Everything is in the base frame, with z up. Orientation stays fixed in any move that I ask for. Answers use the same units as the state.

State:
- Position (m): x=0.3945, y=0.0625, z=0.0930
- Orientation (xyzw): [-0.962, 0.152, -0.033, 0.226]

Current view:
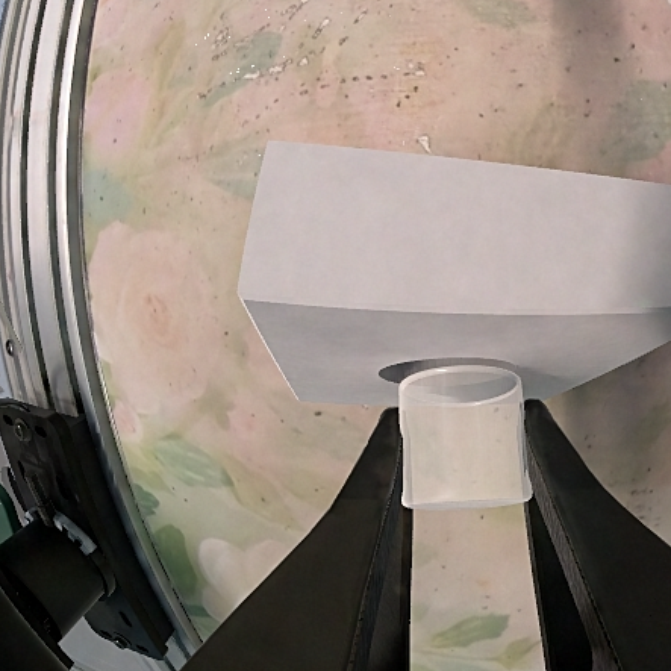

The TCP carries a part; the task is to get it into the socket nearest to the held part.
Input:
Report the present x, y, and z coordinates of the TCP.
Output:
x=0.3945, y=0.0625, z=0.0930
